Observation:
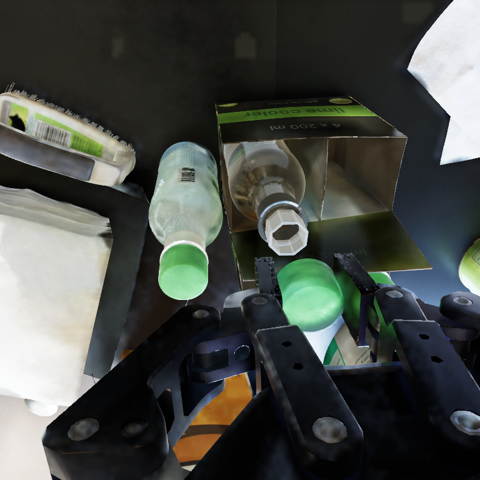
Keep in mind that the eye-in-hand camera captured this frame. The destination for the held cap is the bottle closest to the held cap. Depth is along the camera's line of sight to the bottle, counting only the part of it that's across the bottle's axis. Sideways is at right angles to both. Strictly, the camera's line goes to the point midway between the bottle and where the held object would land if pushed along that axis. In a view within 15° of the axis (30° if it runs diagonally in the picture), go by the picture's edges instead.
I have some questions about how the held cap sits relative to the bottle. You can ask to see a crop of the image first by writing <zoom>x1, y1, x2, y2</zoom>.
<zoom>190, 200, 350, 360</zoom>
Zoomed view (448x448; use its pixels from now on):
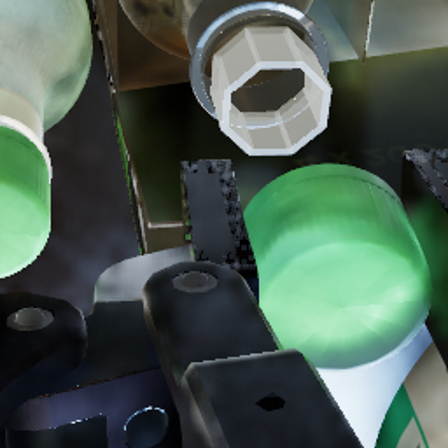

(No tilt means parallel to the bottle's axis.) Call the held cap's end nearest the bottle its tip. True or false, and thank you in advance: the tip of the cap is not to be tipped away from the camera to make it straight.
True

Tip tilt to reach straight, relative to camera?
3.9° toward the camera.

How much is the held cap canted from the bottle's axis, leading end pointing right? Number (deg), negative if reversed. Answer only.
+2.5

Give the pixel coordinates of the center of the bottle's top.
(275, 109)

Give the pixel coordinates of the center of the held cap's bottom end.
(321, 236)

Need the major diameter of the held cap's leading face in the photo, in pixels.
173 px

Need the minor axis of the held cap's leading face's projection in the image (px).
140 px

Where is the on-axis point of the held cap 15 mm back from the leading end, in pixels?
(340, 298)

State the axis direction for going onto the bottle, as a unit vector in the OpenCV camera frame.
[-0.09, -0.51, 0.86]

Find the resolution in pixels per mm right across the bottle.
5.7

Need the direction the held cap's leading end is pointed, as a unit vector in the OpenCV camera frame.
[-0.03, -0.47, 0.88]

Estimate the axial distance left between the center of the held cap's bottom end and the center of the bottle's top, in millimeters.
36.5 mm

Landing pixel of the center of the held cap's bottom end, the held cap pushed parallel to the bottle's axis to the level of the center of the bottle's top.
(273, 112)
